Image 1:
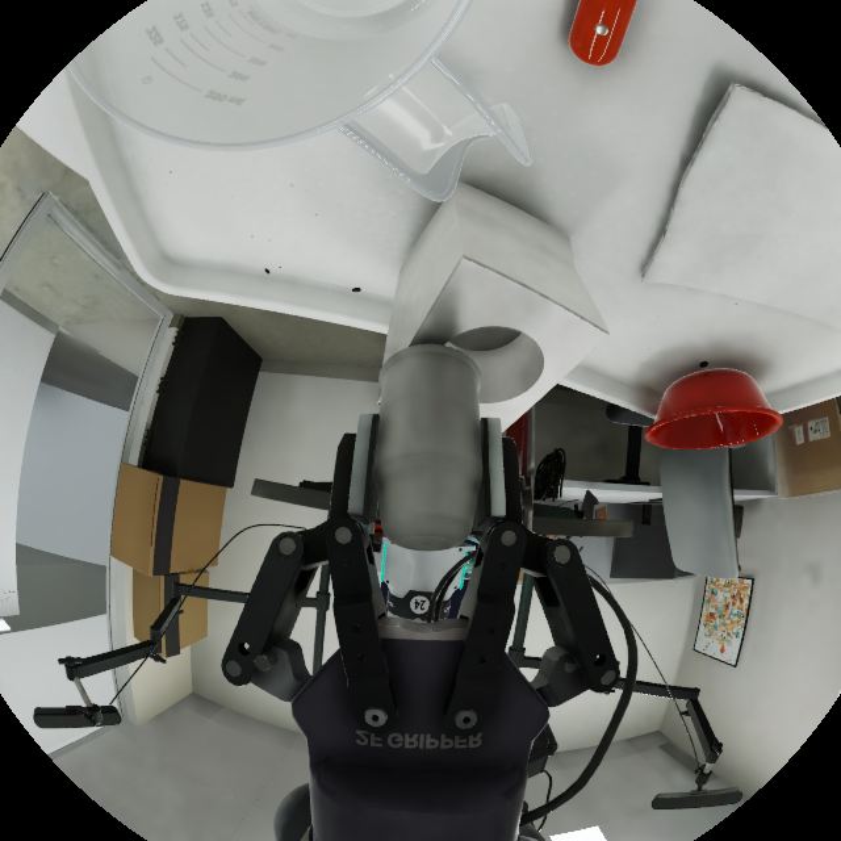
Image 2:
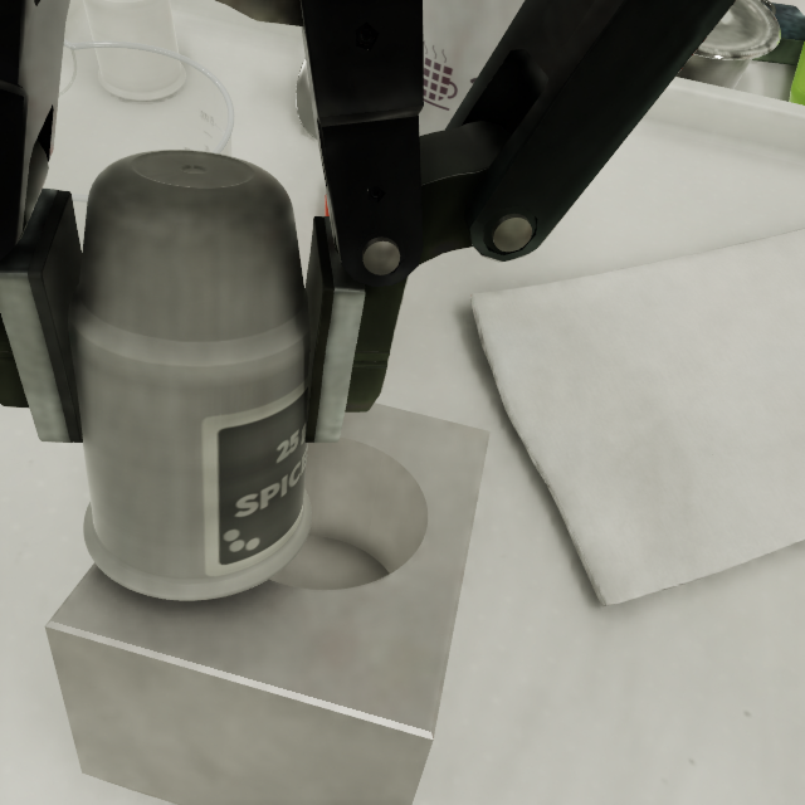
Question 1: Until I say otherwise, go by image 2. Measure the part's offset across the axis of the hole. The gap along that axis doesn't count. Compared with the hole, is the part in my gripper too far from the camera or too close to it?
It's too close to the camera.
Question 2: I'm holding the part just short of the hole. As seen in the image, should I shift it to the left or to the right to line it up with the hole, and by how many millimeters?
To the right, 25.2 mm
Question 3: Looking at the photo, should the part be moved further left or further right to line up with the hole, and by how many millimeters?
Further right, 25.2 mm
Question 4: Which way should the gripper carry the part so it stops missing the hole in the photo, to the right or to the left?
It should carry it to the right.
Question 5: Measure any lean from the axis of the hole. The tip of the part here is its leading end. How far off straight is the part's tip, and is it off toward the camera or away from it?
1.7°, toward the camera
